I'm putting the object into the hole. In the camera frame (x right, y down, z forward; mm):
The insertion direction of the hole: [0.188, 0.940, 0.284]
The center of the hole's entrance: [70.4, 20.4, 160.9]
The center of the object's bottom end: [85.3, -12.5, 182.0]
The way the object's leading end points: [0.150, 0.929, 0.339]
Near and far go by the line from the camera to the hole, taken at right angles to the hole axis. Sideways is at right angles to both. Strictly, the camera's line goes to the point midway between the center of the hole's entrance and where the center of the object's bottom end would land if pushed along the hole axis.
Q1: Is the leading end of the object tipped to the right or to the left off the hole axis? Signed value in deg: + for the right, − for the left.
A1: -3
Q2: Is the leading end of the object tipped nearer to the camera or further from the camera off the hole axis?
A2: Further
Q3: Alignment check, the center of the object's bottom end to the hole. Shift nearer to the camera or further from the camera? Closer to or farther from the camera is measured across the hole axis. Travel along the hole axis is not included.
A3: Nearer
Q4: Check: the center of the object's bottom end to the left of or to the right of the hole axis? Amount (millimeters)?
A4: 6.8 mm right
